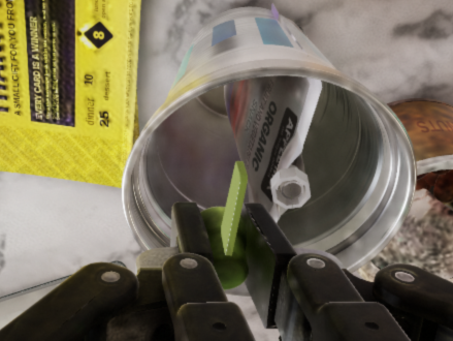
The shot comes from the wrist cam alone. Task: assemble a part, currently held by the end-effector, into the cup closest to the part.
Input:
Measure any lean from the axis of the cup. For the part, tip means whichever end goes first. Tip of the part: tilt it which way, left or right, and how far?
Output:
6° to the right
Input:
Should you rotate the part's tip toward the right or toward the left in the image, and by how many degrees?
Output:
Toward the right, 6°
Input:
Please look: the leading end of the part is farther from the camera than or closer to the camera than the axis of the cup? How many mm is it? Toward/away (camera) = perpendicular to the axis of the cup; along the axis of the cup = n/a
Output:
Closer, 5 mm
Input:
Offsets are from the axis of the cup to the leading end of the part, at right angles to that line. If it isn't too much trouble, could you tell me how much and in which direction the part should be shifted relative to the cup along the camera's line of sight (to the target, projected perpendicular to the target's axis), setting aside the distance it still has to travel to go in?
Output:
5 mm away from the camera
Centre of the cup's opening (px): (262, 200)
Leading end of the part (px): (216, 225)
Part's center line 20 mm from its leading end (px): (224, 270)
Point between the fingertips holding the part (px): (214, 229)
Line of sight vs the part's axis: 40°
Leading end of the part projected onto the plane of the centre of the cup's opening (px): (216, 190)
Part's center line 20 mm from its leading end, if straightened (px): (217, 269)
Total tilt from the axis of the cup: 6°
